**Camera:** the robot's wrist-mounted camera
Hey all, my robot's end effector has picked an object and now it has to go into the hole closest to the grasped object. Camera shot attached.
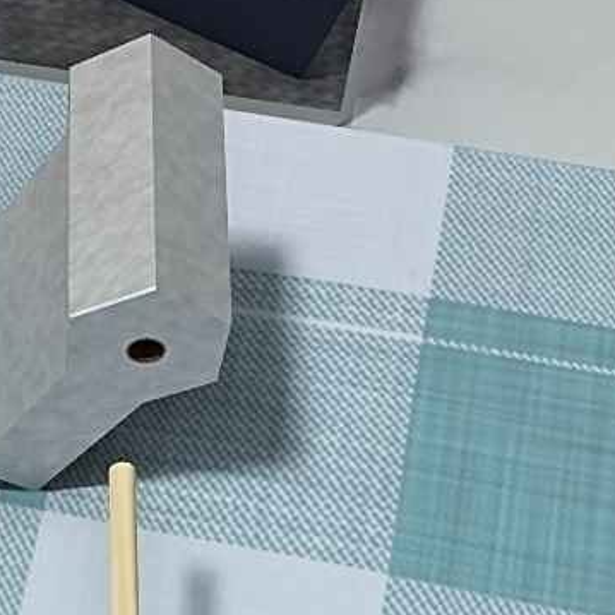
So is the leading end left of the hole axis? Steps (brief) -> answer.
Leading end at [122, 467], hole at [146, 350]
Gap along the axis ≈ 25.1 mm
Pushed straight in, it lands at [121, 354]
Its miss has a component of 24.9 px left
Scale that way ≈ 5.16 px/mm
Offset = 24.9 / 5.16 = 4.8 mm
So: Yes

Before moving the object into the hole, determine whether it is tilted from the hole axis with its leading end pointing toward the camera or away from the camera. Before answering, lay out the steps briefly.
If it were straight, the object would be seen about 58° from end-on
It's seen about 63° from end-on
Its rear end leans 63 - 58 = 5° away from the camera, so its leading end points toward the camera
So: Toward

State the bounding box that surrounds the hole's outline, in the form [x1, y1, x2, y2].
[128, 339, 163, 362]

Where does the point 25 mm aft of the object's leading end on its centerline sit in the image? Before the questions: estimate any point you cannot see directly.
[124, 591]

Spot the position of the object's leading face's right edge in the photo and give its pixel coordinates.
[135, 466]

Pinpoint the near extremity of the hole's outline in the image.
[146, 339]

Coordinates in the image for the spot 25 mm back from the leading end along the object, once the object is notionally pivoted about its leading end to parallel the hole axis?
[123, 586]

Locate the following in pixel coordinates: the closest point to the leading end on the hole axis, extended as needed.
[147, 463]

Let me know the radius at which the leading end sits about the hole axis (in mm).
4.9 mm
